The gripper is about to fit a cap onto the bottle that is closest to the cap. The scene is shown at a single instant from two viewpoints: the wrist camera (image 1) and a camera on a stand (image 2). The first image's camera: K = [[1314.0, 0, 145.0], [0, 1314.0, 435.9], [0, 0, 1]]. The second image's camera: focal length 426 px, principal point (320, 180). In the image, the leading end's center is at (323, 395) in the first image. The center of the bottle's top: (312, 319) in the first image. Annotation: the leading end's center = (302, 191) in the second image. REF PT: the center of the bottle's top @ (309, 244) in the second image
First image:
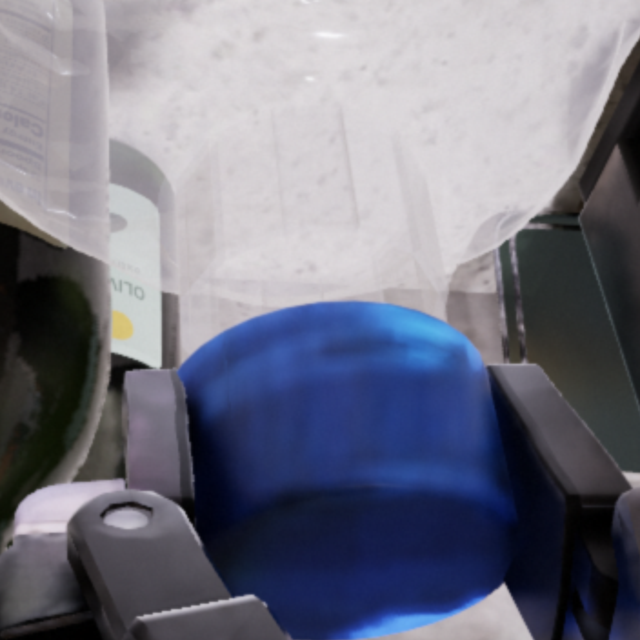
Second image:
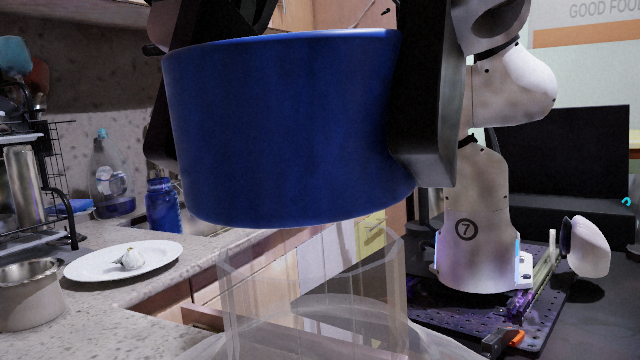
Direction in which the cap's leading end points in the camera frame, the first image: [-0.03, -0.84, 0.54]
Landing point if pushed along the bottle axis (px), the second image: (307, 248)
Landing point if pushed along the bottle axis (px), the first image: (315, 330)
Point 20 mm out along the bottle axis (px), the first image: (326, 439)

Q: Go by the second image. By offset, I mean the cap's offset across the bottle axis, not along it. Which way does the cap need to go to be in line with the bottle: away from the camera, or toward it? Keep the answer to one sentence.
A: It needs to go away from the camera.
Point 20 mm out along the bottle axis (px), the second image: (300, 142)

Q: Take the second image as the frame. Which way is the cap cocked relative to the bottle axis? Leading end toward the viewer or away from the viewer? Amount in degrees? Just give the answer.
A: 3° away

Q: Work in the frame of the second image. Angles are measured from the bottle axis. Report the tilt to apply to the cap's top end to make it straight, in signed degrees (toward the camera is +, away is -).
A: -3°

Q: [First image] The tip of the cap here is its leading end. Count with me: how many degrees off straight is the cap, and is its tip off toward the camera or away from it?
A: 3 degrees, toward the camera.

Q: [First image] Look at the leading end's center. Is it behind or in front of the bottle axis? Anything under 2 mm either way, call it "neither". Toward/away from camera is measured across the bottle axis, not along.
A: Behind

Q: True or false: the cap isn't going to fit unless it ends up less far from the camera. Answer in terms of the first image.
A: True
